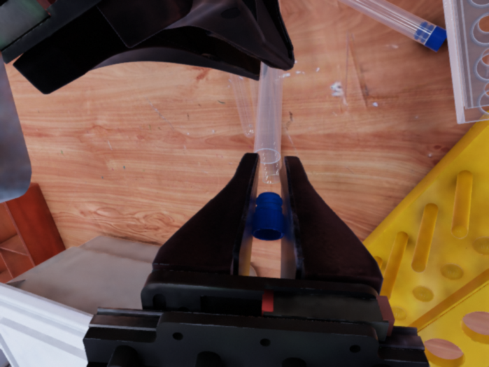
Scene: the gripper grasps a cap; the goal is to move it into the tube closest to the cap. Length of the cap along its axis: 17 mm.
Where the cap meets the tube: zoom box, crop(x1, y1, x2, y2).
crop(220, 110, 360, 250)
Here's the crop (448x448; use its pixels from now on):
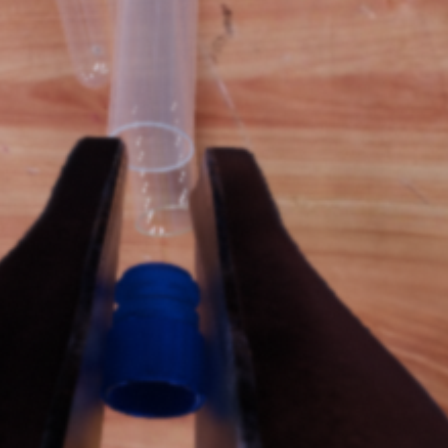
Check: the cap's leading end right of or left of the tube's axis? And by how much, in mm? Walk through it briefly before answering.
Leading end at [157, 279], tube at [149, 148]
Gap along the axis ≈ 20.1 mm
Pushed straight in, it lands at [163, 148]
Its miss has a component of 14.4 px right
Scale that way ≈ 7.31 px/mm
Offset = 14.4 / 7.31 = 2.0 mm
Final answer: Right, 2.0 mm
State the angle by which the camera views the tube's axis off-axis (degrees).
57°
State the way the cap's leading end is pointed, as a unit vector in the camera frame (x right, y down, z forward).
[0.07, -0.87, 0.49]
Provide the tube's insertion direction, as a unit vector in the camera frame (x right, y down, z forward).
[0.07, -0.87, 0.48]
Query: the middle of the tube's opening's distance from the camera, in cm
17.2 cm
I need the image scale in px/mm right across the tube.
7.3
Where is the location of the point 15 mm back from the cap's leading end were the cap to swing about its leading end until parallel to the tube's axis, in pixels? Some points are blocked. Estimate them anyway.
[152, 387]
